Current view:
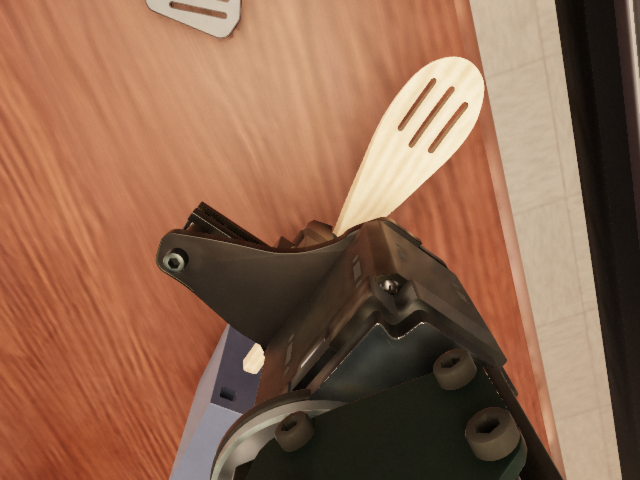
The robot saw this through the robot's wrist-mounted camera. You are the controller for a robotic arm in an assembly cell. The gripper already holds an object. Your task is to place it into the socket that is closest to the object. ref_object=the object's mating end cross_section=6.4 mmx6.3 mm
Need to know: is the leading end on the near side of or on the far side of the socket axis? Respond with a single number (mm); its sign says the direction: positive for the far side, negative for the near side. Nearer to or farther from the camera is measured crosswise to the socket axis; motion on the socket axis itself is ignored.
3
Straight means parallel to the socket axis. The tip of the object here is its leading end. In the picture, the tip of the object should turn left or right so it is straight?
right
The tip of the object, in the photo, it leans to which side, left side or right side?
left
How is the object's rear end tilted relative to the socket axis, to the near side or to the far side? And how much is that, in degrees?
Near side, 1°
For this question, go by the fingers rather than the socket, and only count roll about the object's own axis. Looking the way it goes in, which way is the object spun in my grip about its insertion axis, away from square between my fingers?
Counterclockwise
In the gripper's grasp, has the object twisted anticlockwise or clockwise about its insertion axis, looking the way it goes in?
Anticlockwise
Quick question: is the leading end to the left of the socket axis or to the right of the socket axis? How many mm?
Right, 3 mm
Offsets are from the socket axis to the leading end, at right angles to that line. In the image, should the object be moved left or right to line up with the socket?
Left
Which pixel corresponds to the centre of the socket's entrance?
(228, 393)
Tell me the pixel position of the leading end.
(249, 368)
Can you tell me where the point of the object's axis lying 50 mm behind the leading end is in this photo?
(314, 278)
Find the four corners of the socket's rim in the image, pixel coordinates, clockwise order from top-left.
(222, 385), (237, 391), (235, 402), (219, 396)
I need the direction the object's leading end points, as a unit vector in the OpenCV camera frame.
[-0.55, 0.78, 0.30]
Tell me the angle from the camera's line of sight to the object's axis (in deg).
56°
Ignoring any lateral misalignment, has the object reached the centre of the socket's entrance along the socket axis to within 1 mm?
No
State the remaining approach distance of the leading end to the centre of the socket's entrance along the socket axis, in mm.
14 mm
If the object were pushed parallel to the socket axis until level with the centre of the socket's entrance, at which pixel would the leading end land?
(236, 392)
